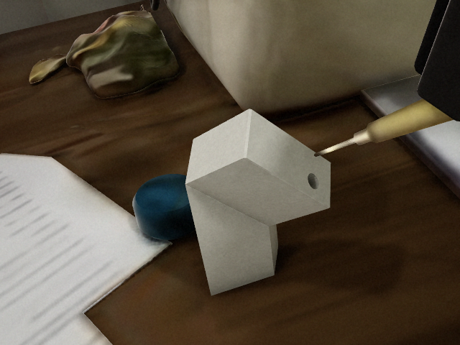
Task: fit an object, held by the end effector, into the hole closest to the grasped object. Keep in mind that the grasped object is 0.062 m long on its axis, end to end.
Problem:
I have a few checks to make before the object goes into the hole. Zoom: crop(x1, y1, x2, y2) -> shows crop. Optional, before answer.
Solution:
crop(290, 110, 400, 220)
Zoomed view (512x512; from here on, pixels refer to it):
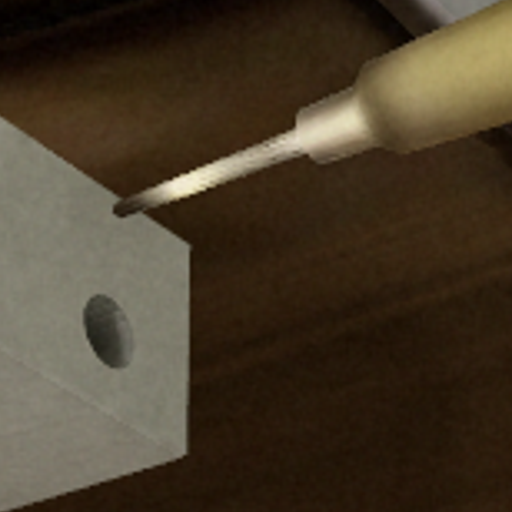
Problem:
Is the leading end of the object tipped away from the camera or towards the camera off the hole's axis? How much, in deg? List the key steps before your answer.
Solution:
If it were straight, the object would be seen about 57° from end-on
It's seen about 59° from end-on
Its tail end leans 59 - 57 = 2° away from the camera, so its leading end points towards the camera
=> 2 degrees towards
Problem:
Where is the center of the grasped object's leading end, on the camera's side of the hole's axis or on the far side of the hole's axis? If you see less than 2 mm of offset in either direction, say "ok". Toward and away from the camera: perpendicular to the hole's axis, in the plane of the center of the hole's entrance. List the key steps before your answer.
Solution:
Leading end at [111, 213], hole at [109, 332]
Gap along the axis ≈ 0.9 mm
Pushed straight in, it lands at [101, 217]
Its miss has a component of 34.2 px away from the camera
Scale that way ≈ 7.87 px/mm
Offset = 34.2 / 7.87 = 4.3 mm
=> Far side
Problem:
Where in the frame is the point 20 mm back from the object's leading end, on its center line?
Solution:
[356, 119]
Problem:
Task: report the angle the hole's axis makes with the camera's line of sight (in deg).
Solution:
56
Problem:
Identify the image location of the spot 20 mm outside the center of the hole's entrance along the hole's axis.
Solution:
[352, 244]
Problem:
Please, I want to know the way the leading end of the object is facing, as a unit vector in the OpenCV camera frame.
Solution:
[-0.70, 0.29, 0.65]
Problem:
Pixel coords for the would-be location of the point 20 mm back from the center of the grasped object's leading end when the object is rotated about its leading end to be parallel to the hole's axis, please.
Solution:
[350, 116]
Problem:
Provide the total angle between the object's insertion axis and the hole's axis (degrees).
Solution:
2
